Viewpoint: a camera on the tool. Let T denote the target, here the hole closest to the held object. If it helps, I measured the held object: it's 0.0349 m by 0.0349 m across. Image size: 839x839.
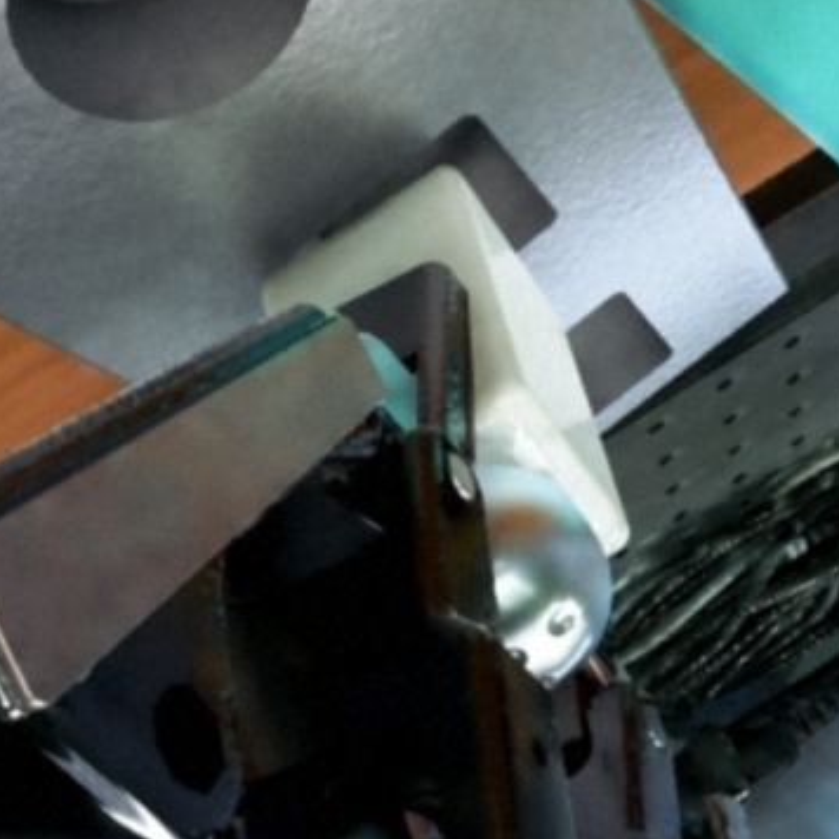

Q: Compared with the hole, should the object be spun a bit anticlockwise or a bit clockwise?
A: anticlockwise
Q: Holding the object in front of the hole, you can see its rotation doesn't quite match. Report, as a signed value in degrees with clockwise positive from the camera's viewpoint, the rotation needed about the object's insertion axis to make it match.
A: -4 degrees
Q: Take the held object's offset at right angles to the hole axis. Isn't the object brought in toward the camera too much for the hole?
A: Yes
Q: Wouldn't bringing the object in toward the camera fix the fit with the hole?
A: No
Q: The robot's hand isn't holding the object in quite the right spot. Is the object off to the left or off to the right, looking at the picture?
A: It's off to the left.
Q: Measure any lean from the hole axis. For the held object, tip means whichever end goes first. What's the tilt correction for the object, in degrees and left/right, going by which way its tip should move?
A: 8° left
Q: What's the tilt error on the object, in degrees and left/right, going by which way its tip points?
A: 8° right
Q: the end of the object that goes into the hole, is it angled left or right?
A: right
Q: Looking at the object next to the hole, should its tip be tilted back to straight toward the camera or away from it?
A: Its tip should be tilted back toward the camera.
